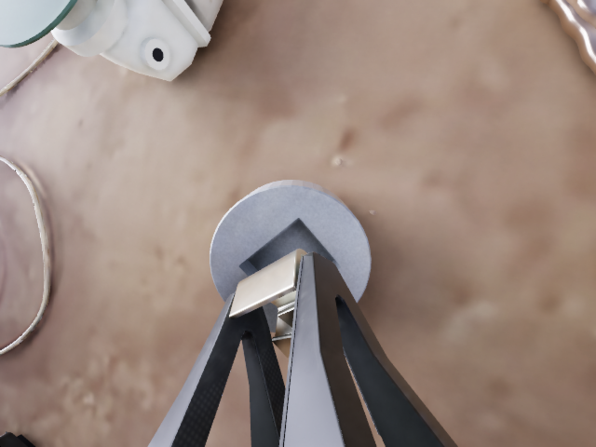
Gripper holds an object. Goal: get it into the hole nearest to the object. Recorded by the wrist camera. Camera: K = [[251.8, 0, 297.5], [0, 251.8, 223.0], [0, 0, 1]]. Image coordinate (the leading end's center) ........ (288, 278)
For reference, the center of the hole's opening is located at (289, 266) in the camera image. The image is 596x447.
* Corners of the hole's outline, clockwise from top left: (238, 265), (298, 217), (341, 267), (281, 310)
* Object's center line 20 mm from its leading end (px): (284, 325)
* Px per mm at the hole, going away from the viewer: 1.9
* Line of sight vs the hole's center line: 25°
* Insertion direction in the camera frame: [0.02, -0.26, 0.96]
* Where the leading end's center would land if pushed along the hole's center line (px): (290, 261)
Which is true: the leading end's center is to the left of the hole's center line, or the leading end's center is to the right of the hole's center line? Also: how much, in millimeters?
Right, 0.2 mm
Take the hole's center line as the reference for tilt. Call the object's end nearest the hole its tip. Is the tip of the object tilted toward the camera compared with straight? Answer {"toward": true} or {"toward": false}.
{"toward": true}
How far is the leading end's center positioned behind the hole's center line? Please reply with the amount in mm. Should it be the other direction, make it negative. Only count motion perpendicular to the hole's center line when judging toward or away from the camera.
-2.6
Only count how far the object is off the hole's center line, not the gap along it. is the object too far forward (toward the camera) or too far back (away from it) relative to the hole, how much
too far forward, 2.6 mm
